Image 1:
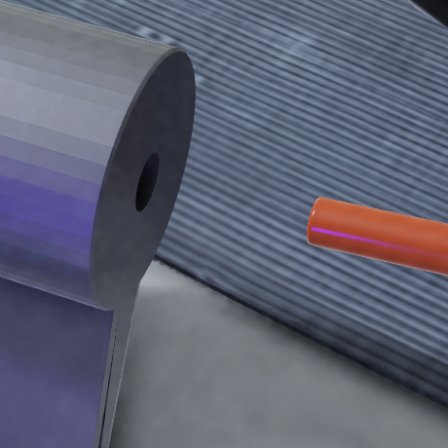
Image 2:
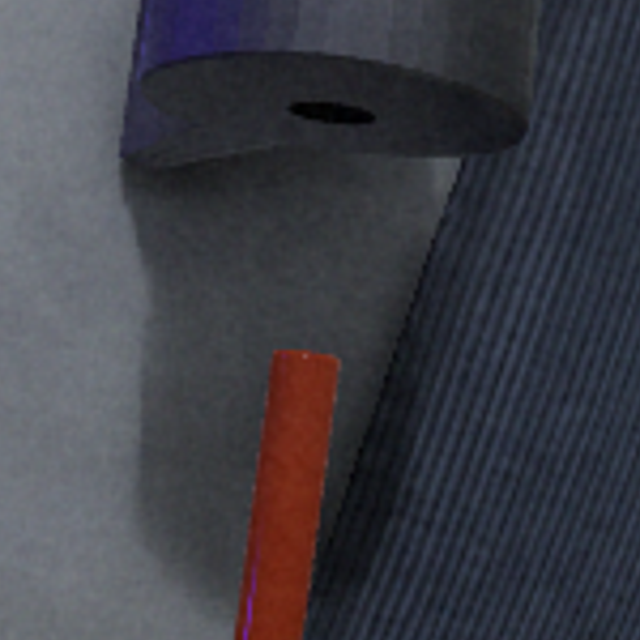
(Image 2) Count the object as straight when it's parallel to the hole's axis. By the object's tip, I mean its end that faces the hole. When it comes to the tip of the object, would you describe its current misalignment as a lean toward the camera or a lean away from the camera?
Away

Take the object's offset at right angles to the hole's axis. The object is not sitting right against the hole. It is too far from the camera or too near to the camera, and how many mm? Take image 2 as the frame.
Too near to the camera, by 2.5 mm.

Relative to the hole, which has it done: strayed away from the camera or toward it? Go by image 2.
toward

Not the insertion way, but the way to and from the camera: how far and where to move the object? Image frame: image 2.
2.5 mm farther from the camera
